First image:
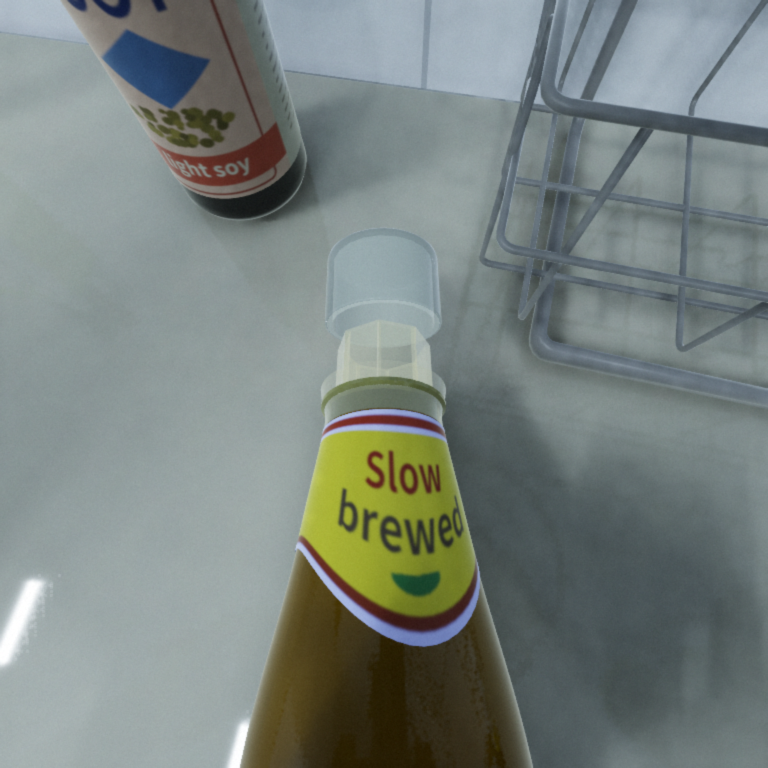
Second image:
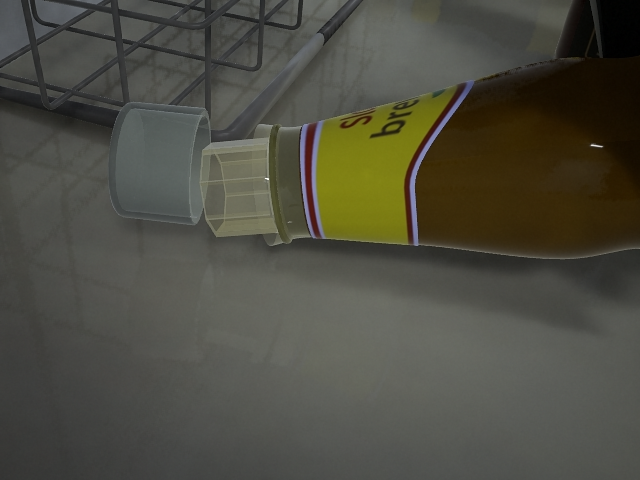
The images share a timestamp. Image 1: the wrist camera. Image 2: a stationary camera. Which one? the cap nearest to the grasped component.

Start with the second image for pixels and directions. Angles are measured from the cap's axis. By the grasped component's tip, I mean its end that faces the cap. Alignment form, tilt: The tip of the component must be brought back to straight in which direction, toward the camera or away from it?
The tip must be brought back 7° toward the camera.
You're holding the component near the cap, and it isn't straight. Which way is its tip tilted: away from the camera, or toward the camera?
away
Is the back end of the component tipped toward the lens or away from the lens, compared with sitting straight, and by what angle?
Toward the lens, 7°
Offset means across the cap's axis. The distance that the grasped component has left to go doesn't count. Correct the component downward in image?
No
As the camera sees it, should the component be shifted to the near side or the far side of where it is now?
the near side
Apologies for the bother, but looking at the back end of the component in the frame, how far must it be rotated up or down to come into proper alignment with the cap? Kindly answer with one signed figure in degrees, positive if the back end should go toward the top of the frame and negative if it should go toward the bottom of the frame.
-11°
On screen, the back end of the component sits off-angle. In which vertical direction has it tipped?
Up
